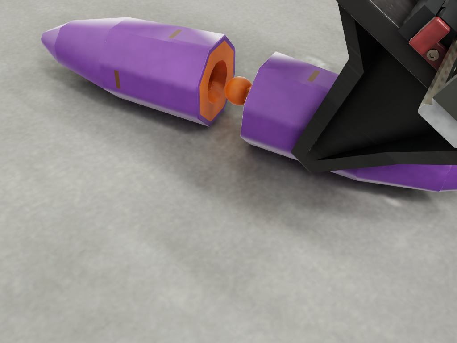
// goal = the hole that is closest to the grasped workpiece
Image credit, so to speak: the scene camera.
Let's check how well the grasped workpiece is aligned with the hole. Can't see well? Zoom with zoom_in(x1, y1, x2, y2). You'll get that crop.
zoom_in(190, 30, 330, 170)
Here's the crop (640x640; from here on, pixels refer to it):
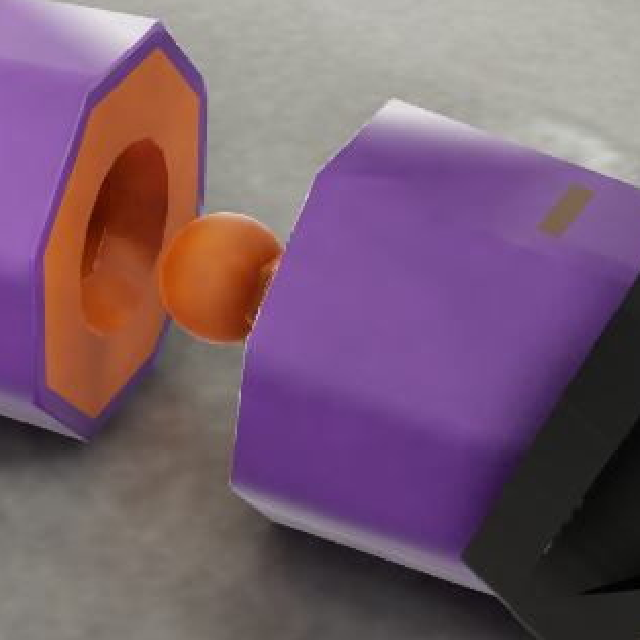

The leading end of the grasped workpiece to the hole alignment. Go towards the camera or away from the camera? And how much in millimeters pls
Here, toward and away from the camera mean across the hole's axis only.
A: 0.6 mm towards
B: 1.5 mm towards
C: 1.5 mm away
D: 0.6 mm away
C

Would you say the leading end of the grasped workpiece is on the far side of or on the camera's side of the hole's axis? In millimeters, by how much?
camera's side, 1.5 mm

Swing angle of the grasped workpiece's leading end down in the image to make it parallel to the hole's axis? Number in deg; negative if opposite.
4

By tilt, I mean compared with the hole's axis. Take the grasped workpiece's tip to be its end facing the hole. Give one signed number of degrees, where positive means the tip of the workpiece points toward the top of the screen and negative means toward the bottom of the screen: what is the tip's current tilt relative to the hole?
4

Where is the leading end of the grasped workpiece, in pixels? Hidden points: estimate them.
[167, 258]

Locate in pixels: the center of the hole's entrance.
[124, 236]

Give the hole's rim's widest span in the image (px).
194 px

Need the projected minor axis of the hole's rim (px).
71 px

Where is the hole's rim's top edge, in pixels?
[149, 140]

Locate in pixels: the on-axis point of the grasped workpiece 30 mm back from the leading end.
[495, 373]

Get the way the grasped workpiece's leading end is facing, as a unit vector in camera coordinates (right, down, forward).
[-0.88, -0.36, 0.30]

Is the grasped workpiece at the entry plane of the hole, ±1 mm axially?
no

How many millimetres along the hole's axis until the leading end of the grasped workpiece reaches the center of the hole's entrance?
4.9 mm

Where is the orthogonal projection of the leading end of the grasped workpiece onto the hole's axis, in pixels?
[176, 250]

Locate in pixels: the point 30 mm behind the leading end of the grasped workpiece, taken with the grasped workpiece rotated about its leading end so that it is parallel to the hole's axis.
[504, 348]
